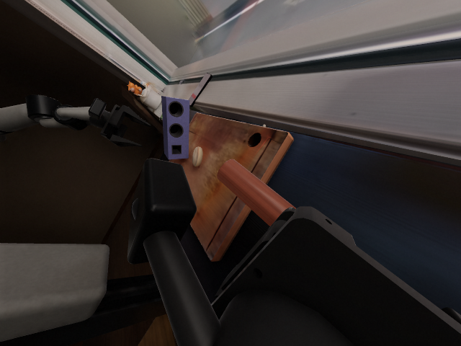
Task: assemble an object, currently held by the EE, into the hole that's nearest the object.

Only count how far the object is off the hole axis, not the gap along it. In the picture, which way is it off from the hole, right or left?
left
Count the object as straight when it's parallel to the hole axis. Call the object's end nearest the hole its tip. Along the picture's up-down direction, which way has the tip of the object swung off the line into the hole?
Upward
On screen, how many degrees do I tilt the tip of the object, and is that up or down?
19°, down
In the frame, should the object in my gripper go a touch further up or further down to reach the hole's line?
down
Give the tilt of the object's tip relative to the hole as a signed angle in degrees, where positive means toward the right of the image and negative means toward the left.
-15°
